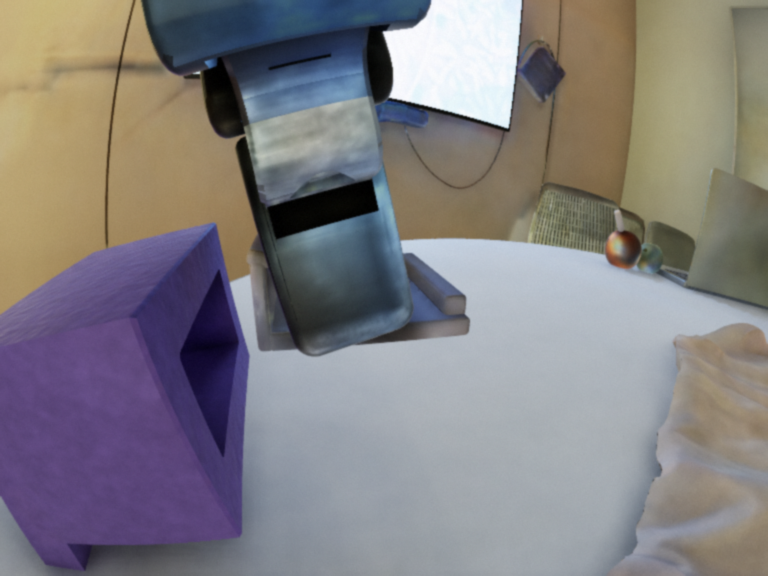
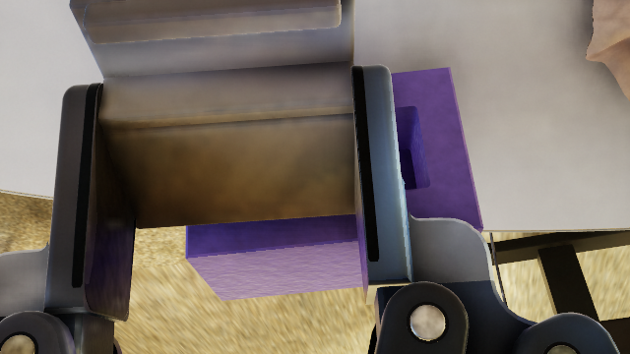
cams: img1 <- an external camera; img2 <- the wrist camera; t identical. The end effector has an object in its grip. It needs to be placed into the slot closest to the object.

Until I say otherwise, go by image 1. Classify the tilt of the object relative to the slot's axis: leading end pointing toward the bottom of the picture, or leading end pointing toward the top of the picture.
up
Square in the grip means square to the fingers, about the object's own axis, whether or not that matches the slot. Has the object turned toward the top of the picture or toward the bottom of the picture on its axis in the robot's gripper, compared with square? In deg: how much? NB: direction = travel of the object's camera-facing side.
down, 1 degree
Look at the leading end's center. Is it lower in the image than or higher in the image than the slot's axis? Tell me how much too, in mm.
higher, 14.0 mm
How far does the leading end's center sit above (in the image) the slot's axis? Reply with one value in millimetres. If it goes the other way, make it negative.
14.0
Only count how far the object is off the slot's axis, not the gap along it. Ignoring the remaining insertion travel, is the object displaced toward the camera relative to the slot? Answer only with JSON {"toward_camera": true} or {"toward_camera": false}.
{"toward_camera": false}
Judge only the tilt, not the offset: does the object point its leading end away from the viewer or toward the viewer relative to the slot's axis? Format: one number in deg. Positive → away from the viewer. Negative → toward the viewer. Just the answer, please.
0
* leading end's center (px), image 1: [259, 270]
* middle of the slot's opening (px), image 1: [217, 346]
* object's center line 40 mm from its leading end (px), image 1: [427, 263]
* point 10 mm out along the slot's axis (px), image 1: [265, 337]
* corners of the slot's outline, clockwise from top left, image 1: [219, 268], [239, 341], [223, 459], [178, 355]
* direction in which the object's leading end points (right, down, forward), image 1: [-0.97, 0.05, -0.22]
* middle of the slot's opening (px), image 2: [324, 155]
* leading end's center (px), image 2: [247, 180]
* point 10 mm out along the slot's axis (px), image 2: [321, 133]
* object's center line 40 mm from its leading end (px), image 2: [213, 35]
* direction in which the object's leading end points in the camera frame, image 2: [0.04, 0.54, 0.84]
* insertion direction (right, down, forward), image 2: [0.07, 0.42, 0.91]
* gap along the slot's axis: 10.5 mm
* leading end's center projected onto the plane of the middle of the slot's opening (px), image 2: [255, 200]
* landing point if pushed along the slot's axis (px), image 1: [216, 279]
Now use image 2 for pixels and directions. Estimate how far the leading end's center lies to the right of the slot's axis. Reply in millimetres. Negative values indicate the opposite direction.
-16.9
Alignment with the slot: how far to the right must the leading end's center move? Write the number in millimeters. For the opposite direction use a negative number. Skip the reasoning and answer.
16.9
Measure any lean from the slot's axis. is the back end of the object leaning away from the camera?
yes
